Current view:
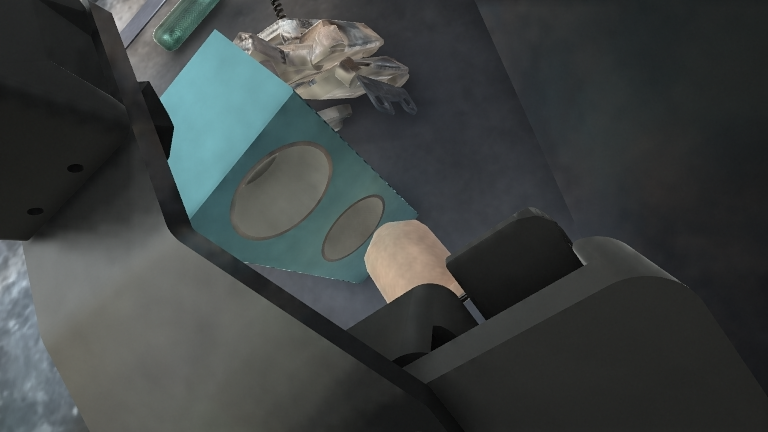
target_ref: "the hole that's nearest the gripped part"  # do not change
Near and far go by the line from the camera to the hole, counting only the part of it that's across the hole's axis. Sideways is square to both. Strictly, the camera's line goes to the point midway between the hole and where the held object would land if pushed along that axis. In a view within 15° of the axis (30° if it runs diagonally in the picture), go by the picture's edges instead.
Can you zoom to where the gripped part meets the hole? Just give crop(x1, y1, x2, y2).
crop(270, 120, 460, 310)
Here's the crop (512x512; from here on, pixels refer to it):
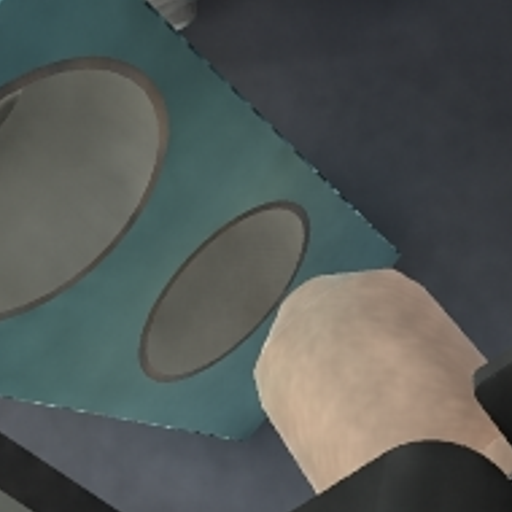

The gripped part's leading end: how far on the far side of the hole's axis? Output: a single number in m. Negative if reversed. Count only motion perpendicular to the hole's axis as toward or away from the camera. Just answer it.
+0.0005

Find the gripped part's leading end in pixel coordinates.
x=304, y=294

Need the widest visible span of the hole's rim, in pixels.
209 px

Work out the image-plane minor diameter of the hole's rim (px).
90 px

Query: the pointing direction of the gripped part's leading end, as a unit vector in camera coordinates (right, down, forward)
[-0.56, -0.75, 0.35]

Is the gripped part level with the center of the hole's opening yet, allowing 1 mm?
no

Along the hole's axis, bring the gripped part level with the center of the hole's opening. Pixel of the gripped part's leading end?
x=262, y=258

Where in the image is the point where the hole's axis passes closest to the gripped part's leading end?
x=270, y=331

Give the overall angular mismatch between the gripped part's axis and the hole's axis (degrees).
12 degrees
